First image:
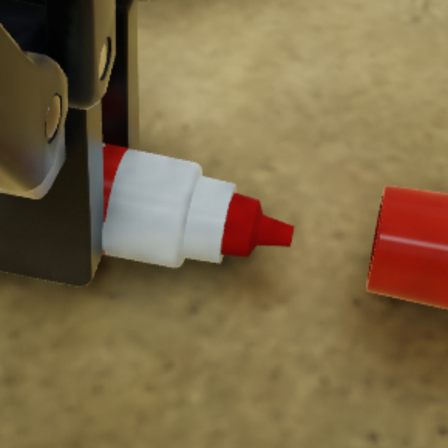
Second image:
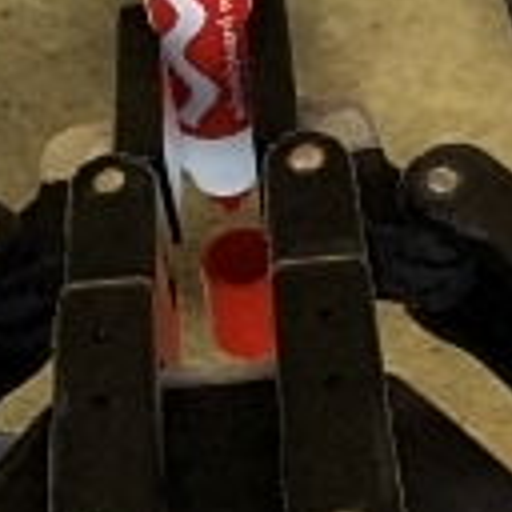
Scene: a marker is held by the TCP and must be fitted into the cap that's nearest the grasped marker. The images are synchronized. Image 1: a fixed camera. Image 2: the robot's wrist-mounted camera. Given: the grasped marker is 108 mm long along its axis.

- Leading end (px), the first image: (292, 236)
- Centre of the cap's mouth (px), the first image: (375, 237)
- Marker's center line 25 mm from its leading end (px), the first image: (131, 204)
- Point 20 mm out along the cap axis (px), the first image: (245, 214)
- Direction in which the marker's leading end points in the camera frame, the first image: [0.98, 0.19, 0.00]
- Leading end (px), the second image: (231, 206)
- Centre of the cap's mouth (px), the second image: (241, 257)
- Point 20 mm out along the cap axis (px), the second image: (230, 189)
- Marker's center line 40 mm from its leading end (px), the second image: (206, 49)
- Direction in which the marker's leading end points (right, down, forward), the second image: [0.13, 0.71, 0.70]
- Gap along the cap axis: 12.5 mm
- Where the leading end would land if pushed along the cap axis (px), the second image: (238, 248)
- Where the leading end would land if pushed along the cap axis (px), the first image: (372, 250)
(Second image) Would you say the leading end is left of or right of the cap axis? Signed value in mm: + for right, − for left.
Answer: -0.2
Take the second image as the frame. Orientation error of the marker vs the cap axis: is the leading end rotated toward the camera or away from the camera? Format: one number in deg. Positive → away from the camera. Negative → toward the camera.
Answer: 1.2
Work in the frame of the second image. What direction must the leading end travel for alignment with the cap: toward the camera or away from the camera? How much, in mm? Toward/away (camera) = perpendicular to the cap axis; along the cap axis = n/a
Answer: Toward, 2.6 mm
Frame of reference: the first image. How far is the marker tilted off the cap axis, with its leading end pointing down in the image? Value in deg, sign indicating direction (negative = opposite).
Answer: 1.1
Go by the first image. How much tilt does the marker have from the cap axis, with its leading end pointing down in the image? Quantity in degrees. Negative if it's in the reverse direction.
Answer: 1.1
